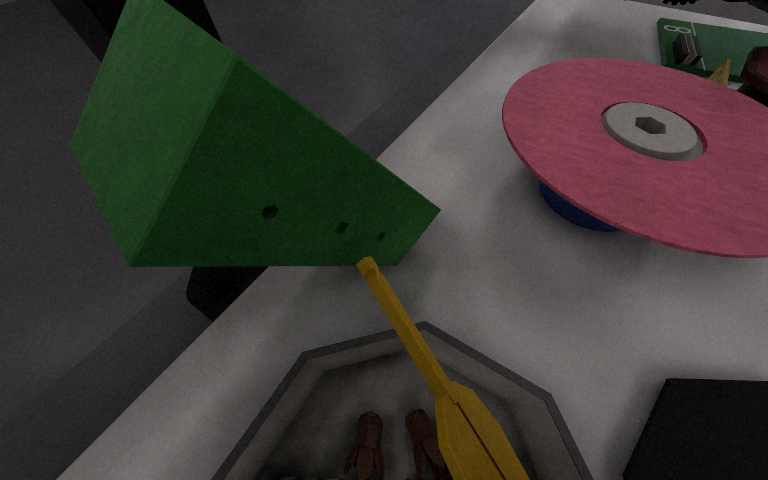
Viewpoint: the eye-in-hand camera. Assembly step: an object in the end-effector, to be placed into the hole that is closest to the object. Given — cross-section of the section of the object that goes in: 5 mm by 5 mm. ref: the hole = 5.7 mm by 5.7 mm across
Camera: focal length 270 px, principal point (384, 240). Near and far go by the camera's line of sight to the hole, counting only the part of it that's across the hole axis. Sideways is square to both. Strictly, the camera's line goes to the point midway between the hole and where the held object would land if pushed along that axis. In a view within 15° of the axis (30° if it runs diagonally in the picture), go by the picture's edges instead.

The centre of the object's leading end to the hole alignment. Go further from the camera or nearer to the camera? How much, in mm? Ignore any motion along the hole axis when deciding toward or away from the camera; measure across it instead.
7.6 mm further
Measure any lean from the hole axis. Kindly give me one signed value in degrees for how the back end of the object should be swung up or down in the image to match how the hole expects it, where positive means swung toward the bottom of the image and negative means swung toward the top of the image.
-13°
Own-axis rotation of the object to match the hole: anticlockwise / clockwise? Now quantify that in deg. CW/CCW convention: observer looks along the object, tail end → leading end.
Hard to tell from this view: probably between 16 degrees clockwise and 19 degrees anticlockwise. A closer look or another angle would help.
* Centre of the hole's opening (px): (341, 227)
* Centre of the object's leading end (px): (363, 260)
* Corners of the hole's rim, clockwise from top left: (341, 221), (349, 223), (342, 233), (334, 232)
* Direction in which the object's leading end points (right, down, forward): [-0.52, -0.79, 0.32]
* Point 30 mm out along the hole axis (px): (390, 274)
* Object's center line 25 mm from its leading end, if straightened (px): (412, 308)
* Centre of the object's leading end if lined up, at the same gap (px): (374, 259)
